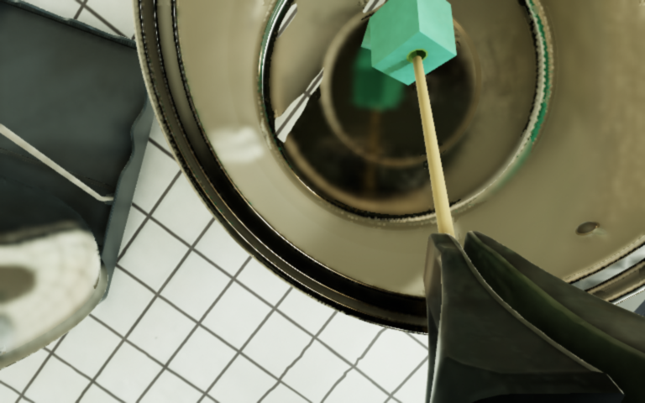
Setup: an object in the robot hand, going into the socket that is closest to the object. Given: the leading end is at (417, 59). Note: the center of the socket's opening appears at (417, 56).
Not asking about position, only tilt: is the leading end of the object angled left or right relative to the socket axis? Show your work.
Leading end at (417, 59)
50 mm back along its center line: (431, 145)
If it were straight, that would be at (424, 155)
The difference has a component of 7.3 px right
At about 2.44 px/mm, that's 7.3 / 2.44 = 3.0 mm
Its tail end leans asin(3.0 / 50) = 3° that way, so its leading end points left
Answer: left

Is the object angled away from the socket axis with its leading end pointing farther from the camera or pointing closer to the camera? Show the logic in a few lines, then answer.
If it were straight, the object would be seen about 53° from end-on
It's seen about 44° from end-on
Its tail end leans 53 - 44 = 9° closer to the camera, so its leading end points farther from the camera
Answer: farther

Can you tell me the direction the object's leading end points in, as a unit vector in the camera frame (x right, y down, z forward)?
[0.00, -0.90, 0.43]

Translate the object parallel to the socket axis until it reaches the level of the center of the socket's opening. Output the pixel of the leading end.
(416, 55)

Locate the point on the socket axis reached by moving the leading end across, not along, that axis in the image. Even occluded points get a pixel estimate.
(417, 59)
